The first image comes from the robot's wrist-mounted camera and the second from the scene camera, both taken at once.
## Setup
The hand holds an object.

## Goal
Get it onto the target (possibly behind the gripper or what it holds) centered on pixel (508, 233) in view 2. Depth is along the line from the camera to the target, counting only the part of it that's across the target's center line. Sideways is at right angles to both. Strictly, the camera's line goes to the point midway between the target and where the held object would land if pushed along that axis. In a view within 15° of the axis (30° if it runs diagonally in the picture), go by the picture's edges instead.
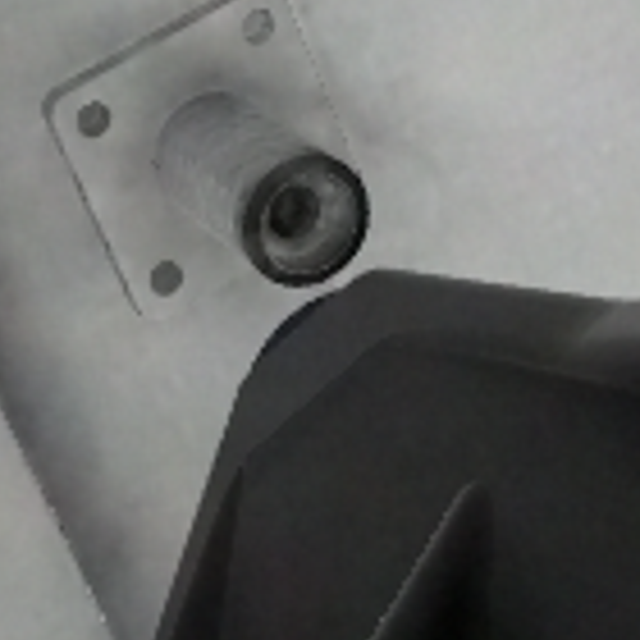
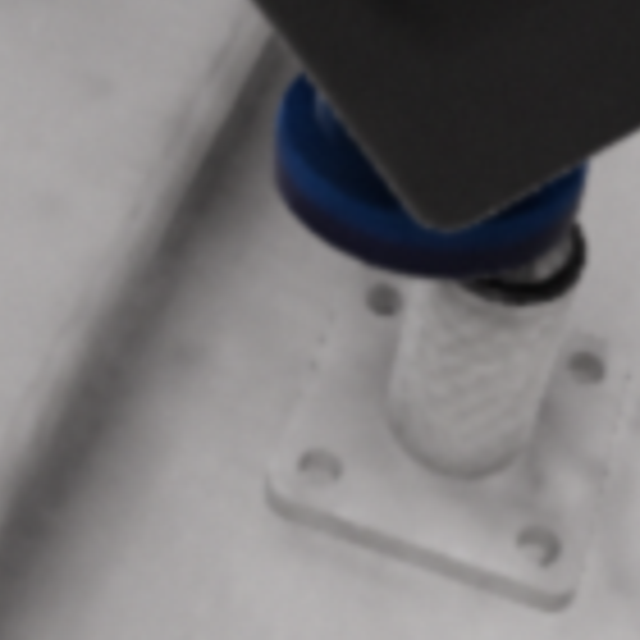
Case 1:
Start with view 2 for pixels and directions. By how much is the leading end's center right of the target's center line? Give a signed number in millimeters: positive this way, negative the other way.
-4.6
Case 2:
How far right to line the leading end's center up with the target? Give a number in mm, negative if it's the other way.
4.6
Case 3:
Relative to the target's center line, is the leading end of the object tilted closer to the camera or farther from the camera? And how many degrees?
8 deg closer
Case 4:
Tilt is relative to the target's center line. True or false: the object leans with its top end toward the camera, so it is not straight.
False
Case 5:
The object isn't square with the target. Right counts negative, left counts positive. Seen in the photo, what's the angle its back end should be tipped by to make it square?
-3°
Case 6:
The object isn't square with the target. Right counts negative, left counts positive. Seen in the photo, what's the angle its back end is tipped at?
3°
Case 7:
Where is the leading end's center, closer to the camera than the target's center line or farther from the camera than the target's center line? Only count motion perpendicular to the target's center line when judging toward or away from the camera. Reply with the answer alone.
closer
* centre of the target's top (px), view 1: (309, 223)
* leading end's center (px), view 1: (357, 403)
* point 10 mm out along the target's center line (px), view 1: (381, 275)
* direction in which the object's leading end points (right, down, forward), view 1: [-0.30, -0.15, 0.94]
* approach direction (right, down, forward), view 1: [-0.41, -0.23, 0.88]
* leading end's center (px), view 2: (425, 180)
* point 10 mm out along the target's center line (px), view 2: (547, 95)
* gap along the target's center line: 9.1 mm
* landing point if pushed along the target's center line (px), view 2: (395, 307)
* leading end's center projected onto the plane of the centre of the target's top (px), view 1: (293, 351)
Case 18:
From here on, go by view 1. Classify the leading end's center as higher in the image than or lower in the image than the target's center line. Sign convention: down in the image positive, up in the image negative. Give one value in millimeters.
6.7
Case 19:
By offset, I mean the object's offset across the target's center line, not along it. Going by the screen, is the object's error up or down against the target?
The error is down on the screen.
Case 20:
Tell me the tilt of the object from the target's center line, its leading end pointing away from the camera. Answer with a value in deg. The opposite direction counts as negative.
8
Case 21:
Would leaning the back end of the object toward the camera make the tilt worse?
Yes
